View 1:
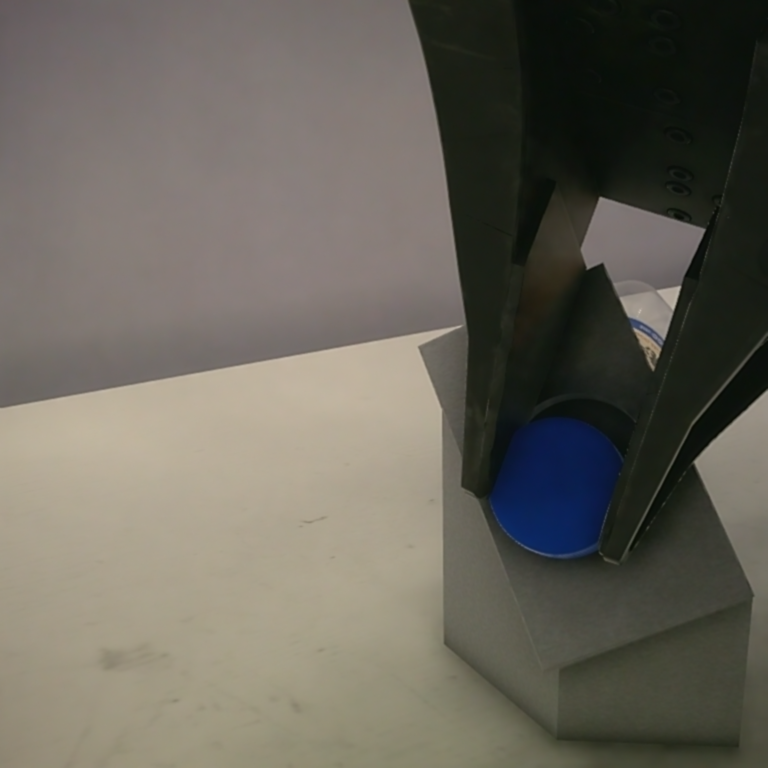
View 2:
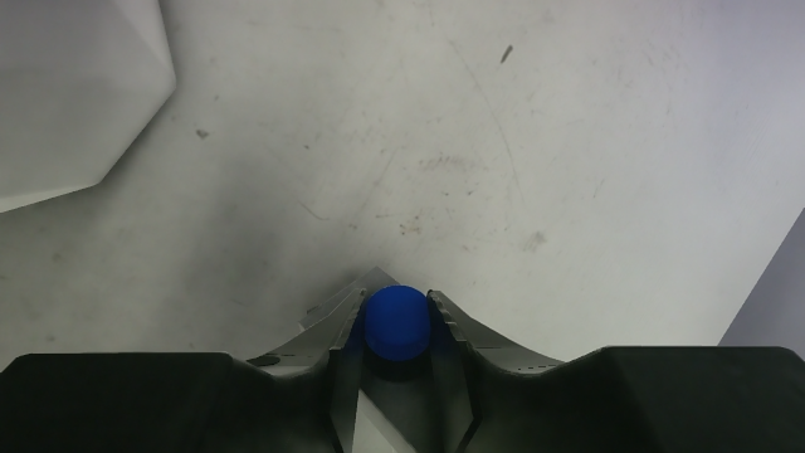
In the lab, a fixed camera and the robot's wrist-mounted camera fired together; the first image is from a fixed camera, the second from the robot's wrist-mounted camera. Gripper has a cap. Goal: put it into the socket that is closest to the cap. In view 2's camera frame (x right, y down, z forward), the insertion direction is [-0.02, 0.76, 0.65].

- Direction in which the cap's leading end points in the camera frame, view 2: [-0.02, 0.75, 0.66]
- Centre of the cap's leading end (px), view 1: (563, 490)
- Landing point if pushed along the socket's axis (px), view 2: (398, 329)
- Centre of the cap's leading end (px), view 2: (398, 327)
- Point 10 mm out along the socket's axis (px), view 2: (398, 330)
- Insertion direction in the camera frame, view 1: [0.31, 0.19, 0.93]

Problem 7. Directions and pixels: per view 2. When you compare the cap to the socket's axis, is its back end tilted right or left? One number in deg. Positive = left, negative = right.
0

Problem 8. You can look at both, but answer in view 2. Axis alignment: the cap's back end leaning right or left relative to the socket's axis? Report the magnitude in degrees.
0°

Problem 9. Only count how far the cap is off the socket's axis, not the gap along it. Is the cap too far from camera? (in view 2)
Yes

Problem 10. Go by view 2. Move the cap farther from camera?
No
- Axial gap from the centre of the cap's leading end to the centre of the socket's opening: 1.5 mm
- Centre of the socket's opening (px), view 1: (576, 464)
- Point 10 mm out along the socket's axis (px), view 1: (569, 458)
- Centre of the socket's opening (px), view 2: (398, 343)
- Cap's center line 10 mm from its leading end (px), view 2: (398, 315)
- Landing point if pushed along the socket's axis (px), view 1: (564, 491)

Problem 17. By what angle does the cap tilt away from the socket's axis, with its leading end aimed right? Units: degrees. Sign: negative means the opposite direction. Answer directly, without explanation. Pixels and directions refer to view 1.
0
